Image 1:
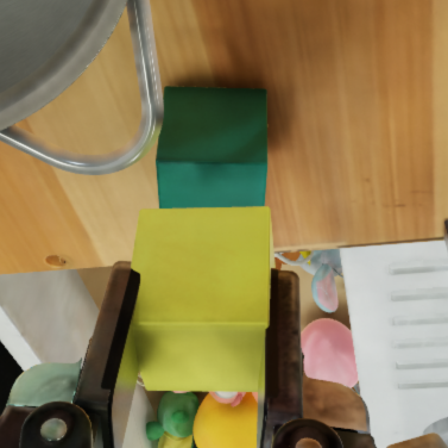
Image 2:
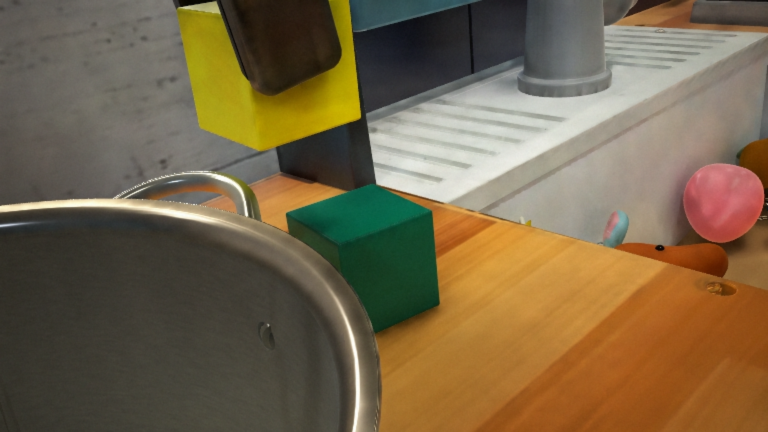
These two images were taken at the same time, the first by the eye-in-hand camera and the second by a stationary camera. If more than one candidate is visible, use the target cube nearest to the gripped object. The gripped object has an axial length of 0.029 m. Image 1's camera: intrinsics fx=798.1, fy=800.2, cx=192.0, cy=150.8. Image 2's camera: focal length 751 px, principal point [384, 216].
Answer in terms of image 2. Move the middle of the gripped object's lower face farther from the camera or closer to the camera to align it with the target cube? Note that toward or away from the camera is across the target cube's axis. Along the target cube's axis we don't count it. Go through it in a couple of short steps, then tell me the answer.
Image 2: leading end at [279, 124], target cube at [357, 211]
Image 1: leading end at [210, 245], target cube at [211, 198]
Let g be the gap along the axis, d the offset away from image 2's camera, and s the offset to the right in image 2
s ≈ -16.4 mm
In image 2 it looks 23.3 mm out along the axis: 0.92 g + 0.39 d + 0.02 s = 23.3
In image 1 it looks 0.5 mm across the axis (right is positive): 0.91 d - 0.42 s = 0.5
Solving: g = 28.7 mm, d = -7.0 mm
Answer: Farther
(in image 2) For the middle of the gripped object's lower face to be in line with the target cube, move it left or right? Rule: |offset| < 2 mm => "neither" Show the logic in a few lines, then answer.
Leading end at [279, 124], target cube at [357, 211]
Gap along the axis ≈ 28.6 mm
Pushed straight on, it lands at [296, 230]
Its miss has a component of 62.5 px left
Scale that way ≈ 3.8 px/mm
Offset = 62.5 / 3.8 = 16.4 mm
Answer: Right
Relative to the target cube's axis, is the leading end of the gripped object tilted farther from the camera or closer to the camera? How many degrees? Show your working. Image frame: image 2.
Leading end at [279, 124]
10 mm back along its center line: [273, 83]
If it were straight, that would be at [273, 83]
The difference has a component of 0.2 px closer to the camera
At about 0.94 px/mm, that's 0.2 / 0.94 = 0.2 mm
Its back end leans asin(0.2 / 10) = 1° that way, so its leading end points farther from the camera
Answer: Farther, 1°
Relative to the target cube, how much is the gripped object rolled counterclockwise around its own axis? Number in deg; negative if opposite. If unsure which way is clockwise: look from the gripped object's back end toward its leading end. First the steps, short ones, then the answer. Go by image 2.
Across its leading end, its midline runs from [227, 140] to [327, 109]
Matched to the target cube, that would run from [224, 138] to [330, 110]
So it's rolled about 6° counterclockwise
Answer: 6
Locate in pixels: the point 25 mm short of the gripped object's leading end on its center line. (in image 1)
[203, 342]
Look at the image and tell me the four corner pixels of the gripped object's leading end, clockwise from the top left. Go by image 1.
[138, 207], [270, 204], [276, 279], [159, 280]
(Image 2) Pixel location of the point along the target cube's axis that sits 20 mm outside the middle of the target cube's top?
[348, 140]
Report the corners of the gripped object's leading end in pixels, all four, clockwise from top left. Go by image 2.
[198, 128], [295, 100], [362, 119], [260, 152]
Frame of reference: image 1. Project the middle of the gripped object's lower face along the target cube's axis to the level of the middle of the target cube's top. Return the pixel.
[215, 154]
